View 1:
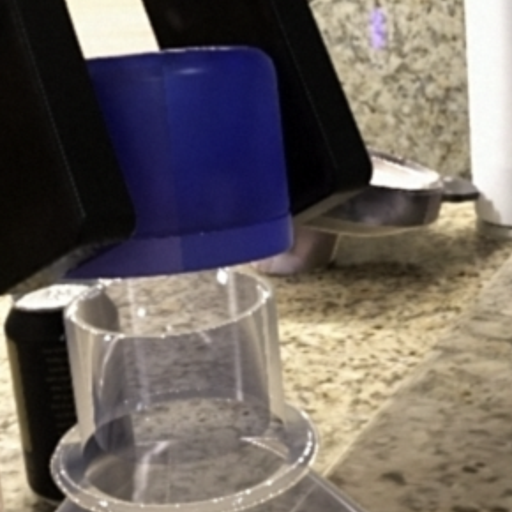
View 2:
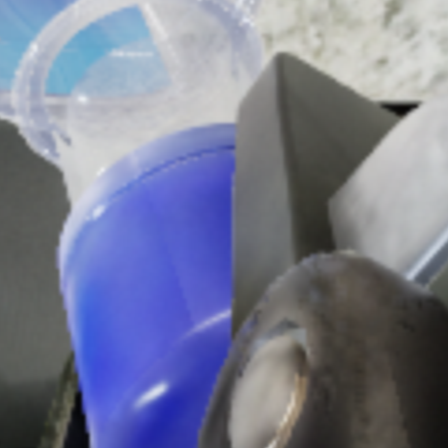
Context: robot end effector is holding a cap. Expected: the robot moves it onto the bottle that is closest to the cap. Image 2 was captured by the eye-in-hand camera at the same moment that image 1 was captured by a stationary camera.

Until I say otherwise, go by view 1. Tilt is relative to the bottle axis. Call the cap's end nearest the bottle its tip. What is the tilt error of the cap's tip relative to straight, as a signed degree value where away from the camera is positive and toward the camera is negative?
-10°
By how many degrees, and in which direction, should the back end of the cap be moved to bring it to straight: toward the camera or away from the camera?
10°, toward the camera
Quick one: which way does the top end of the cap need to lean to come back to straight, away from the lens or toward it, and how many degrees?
Toward the lens, 10°
